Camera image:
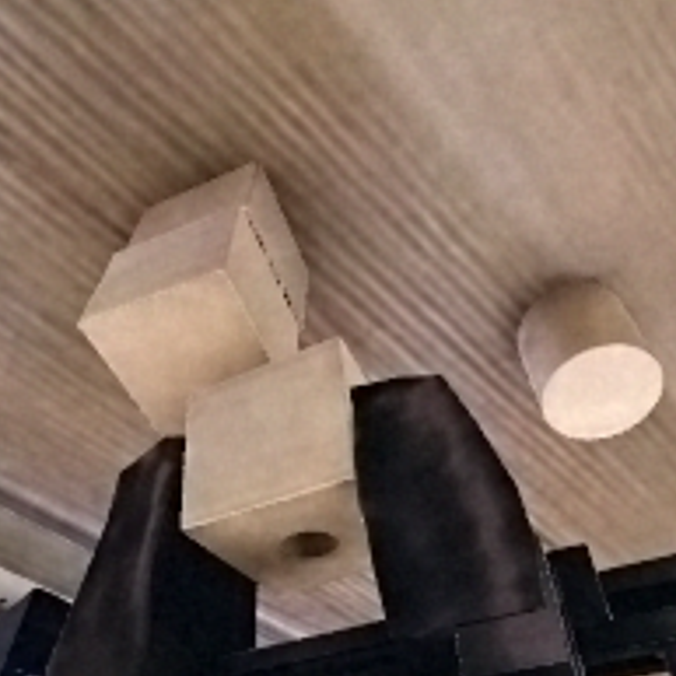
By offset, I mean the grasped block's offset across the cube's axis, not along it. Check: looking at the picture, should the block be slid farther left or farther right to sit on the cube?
Farther left

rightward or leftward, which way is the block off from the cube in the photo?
rightward

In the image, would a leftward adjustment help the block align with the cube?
Yes

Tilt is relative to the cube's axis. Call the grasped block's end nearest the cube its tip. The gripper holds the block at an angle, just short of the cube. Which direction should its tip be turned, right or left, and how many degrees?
Right, 7 degrees

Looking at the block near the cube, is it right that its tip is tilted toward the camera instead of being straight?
Yes

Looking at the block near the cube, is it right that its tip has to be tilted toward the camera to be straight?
No

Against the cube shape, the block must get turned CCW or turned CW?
CW

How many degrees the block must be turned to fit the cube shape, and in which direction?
3° clockwise

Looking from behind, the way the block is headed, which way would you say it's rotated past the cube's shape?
Counterclockwise.
